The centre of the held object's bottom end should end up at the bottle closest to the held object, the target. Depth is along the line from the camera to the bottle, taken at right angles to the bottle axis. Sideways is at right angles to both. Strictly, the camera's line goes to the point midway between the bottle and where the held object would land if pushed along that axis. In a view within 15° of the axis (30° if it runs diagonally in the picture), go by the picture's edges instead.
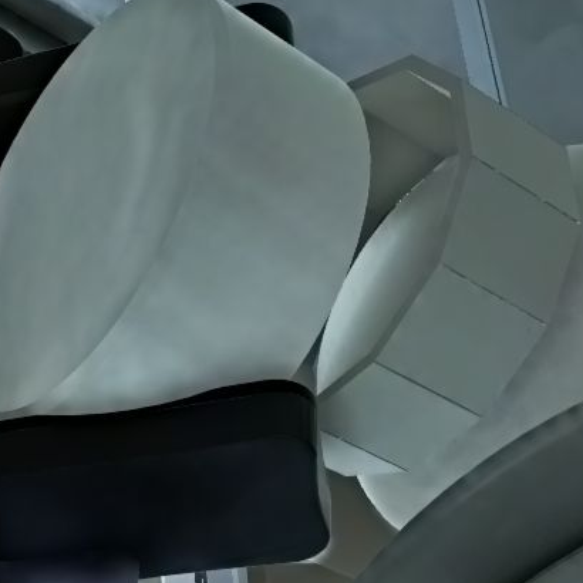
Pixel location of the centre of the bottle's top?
(322, 248)
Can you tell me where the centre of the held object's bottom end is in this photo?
(210, 285)
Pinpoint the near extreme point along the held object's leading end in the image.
(314, 348)
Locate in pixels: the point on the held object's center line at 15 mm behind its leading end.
(98, 222)
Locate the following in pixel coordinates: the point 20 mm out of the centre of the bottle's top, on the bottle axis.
(168, 161)
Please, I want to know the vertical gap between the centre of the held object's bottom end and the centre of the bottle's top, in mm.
7.0 mm
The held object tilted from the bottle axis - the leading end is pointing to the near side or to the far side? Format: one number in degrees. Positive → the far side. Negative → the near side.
1.4
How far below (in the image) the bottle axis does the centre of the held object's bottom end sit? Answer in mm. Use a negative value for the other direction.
8.1
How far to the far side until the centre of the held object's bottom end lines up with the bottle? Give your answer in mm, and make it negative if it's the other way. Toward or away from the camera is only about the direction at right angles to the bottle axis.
-4.4
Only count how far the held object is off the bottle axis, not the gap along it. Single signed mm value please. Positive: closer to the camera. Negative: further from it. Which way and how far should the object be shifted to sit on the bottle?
4.4
